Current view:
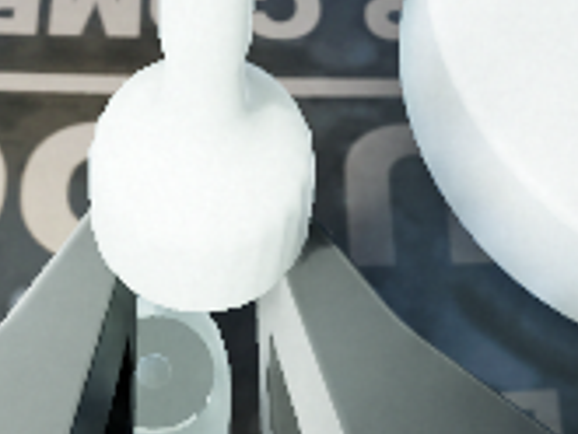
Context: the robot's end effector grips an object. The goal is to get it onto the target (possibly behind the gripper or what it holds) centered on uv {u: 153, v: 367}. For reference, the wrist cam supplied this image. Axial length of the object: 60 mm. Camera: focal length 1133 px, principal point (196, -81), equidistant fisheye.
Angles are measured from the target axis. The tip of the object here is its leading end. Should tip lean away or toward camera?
away
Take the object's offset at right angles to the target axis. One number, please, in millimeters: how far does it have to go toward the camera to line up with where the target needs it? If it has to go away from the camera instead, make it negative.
+3 mm
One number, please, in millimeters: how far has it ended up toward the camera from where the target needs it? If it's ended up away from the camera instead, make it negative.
-3 mm
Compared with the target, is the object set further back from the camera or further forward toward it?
Further back
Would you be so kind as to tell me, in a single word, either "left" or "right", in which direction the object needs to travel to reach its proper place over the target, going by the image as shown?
left
